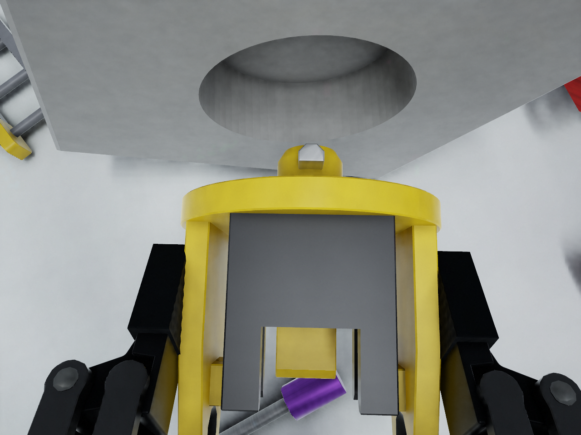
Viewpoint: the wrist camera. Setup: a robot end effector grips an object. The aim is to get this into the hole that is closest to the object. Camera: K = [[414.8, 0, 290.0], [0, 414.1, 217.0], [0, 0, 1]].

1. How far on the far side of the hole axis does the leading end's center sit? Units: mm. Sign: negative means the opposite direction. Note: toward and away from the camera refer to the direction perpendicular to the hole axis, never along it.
-14.2
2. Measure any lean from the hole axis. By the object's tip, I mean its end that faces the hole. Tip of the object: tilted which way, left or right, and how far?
3.7° to the right
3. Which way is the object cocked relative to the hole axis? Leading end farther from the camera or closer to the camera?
closer
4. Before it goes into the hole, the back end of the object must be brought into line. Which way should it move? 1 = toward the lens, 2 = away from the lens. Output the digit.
1
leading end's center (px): [310, 152]
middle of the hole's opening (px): [306, 101]
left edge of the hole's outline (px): [202, 109]
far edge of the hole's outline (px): [308, 141]
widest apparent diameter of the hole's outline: 218 px
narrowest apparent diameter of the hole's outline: 106 px
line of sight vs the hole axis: 62.9°
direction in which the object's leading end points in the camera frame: [0.02, -0.99, 0.17]
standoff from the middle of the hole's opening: 21.0 mm
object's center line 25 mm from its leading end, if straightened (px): [315, 252]
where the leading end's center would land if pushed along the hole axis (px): [306, 76]
